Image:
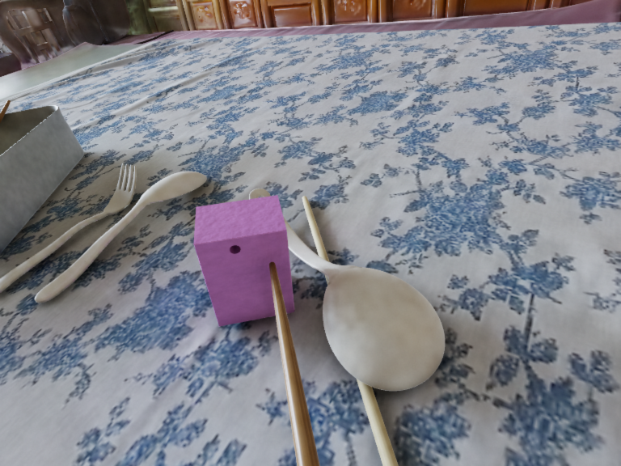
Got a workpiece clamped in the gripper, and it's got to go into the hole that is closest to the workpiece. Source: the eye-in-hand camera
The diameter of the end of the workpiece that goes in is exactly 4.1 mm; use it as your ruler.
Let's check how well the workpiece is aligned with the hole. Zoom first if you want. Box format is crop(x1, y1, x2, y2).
crop(190, 200, 320, 330)
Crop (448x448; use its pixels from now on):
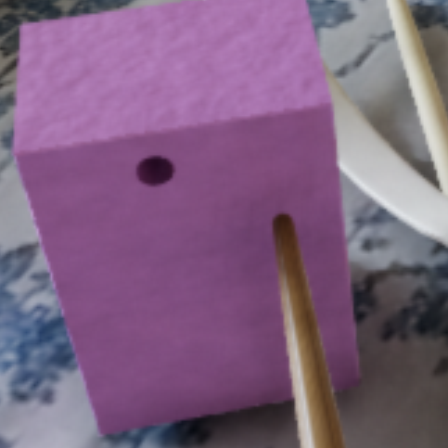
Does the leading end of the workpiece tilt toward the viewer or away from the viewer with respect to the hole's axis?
away
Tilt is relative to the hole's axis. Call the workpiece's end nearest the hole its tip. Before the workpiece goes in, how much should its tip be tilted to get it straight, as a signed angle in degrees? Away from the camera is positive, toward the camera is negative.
-7°
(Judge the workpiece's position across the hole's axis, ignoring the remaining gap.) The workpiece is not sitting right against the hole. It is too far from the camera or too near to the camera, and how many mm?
Too far from the camera, by 9.3 mm.
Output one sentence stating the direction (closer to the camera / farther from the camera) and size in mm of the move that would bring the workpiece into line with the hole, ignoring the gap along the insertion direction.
Move it 9.3 mm closer to the camera.
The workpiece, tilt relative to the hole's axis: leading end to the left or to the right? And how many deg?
1 deg right
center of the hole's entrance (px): (155, 171)
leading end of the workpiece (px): (282, 219)
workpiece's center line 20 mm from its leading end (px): (298, 308)
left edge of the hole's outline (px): (135, 173)
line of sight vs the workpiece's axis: 35 deg
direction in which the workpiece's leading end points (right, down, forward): [-0.19, -0.50, 0.85]
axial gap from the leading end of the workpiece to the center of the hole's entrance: 3.1 mm
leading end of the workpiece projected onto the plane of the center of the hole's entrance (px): (279, 205)
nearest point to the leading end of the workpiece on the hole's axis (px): (156, 185)
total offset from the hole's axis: 18.8 mm
